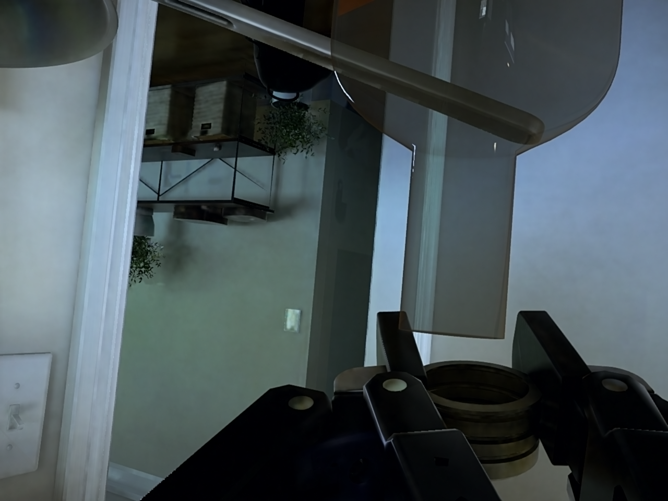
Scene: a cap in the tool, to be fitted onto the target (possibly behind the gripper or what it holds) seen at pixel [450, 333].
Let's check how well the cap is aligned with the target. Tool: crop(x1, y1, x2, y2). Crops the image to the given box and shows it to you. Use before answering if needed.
crop(320, 220, 590, 490)
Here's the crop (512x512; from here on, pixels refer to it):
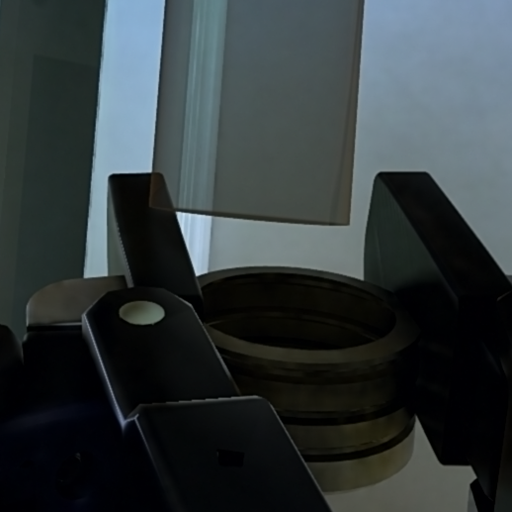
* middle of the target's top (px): (247, 215)
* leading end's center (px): (291, 308)
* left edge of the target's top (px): (148, 205)
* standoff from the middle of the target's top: 10.9 mm
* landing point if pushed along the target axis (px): (298, 220)
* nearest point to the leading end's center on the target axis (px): (241, 302)
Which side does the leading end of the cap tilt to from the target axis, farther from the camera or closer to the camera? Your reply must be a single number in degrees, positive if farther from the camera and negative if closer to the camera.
-15
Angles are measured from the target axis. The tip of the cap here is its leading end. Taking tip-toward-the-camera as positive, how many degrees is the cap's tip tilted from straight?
15 degrees
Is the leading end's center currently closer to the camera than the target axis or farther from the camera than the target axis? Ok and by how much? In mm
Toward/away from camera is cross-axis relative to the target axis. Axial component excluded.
Unclear from this view: somewhere between 9.0 mm closer and 2.0 mm farther. I'd look again from closer, or from another side.
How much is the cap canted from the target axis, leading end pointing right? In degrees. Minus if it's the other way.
-2
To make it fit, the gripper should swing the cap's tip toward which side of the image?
Right
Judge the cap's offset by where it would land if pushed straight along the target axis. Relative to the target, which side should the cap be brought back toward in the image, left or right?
Left
